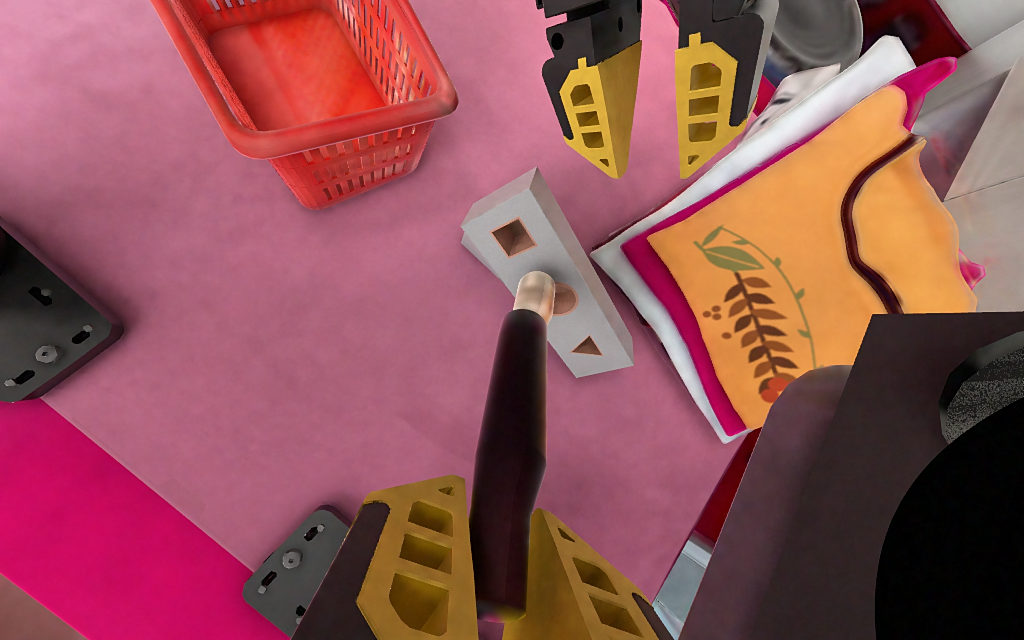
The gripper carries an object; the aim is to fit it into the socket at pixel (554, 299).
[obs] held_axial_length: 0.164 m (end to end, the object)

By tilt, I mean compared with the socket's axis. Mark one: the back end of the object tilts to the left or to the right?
right
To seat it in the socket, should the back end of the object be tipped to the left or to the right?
left
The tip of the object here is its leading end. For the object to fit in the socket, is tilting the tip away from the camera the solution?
No
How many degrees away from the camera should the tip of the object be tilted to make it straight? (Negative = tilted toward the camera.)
-12°
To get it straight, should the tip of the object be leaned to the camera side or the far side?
Lean it 12° to the camera side.
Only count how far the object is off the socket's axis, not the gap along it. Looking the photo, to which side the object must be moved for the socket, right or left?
Right
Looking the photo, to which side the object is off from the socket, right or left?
Left
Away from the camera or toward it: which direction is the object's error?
Toward the camera.
